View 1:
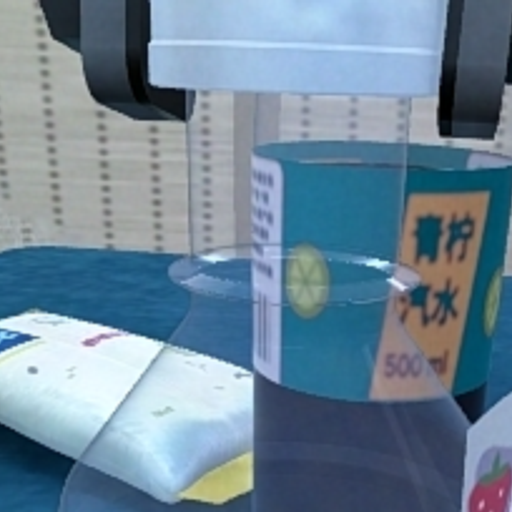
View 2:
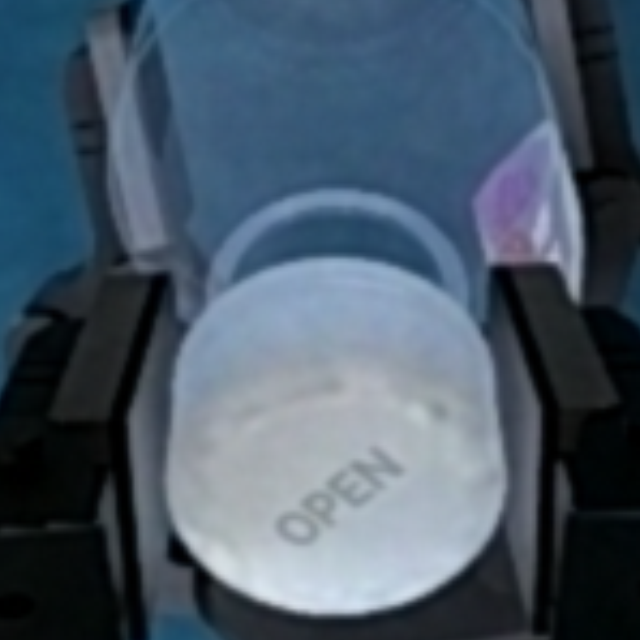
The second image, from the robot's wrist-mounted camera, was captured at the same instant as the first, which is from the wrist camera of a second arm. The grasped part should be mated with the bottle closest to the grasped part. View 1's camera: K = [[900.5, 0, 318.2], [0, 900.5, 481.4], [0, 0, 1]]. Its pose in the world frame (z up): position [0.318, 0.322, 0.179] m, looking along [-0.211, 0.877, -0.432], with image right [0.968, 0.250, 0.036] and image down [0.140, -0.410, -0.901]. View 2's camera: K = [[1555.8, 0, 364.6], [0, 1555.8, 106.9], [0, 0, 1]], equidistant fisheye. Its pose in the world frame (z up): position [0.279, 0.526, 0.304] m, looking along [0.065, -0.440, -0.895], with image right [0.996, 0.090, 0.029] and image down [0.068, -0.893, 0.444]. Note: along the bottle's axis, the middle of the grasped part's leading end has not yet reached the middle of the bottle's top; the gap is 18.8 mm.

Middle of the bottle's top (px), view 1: (296, 261)
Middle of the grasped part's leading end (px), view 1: (298, 90)
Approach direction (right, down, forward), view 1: [-0.04, 0.90, 0.43]
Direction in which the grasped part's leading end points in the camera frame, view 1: [-0.03, 0.91, 0.42]
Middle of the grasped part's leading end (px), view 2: (334, 393)
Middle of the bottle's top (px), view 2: (338, 311)
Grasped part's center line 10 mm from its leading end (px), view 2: (335, 453)
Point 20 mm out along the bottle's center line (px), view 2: (341, 418)
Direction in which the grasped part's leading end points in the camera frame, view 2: [-0.02, -0.43, 0.90]
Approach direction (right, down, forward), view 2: [-0.03, -0.44, 0.90]
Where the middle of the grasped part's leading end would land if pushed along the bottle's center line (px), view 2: (332, 293)
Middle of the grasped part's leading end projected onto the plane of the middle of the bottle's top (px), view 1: (294, 257)

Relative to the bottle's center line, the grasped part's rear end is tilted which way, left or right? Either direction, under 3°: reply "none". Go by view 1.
none

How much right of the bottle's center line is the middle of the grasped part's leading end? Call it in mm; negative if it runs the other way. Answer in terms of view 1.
-0.2

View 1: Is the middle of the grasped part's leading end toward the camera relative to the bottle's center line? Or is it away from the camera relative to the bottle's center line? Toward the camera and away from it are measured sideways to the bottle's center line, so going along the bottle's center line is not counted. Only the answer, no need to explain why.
Away
